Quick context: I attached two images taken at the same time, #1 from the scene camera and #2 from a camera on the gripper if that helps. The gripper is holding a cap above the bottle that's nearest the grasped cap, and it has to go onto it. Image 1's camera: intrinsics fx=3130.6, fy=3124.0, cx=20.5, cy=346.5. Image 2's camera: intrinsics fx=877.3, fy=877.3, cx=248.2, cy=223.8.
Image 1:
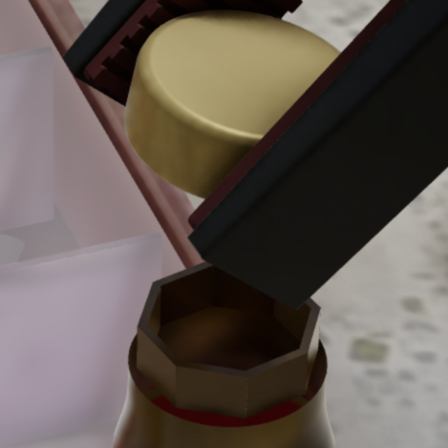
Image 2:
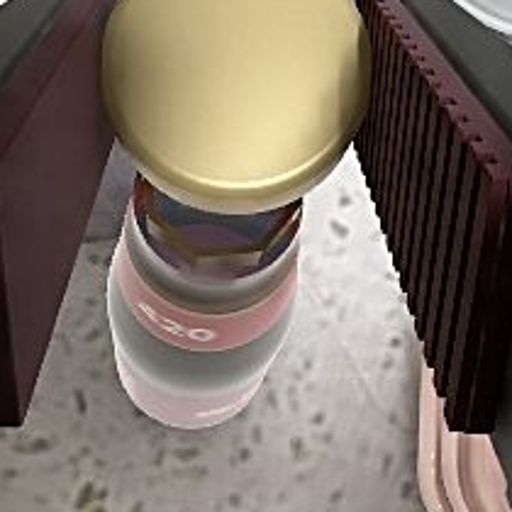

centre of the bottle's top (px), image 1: (229, 316)
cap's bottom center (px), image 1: (236, 139)
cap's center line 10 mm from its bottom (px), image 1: (250, 83)
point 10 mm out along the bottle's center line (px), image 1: (231, 265)
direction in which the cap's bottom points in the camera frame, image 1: [-0.16, 0.76, 0.64]
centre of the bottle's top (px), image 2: (221, 180)
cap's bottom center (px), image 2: (235, 90)
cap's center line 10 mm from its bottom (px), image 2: (236, 66)
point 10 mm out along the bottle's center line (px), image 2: (225, 158)
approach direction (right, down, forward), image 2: [-0.09, 0.30, 0.95]
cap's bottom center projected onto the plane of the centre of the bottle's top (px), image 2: (220, 179)
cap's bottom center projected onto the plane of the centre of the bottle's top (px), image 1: (229, 317)
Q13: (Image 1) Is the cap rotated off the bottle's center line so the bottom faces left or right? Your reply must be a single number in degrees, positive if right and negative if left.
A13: -10
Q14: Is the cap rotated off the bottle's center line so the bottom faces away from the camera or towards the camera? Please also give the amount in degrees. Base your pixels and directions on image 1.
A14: towards, 1°
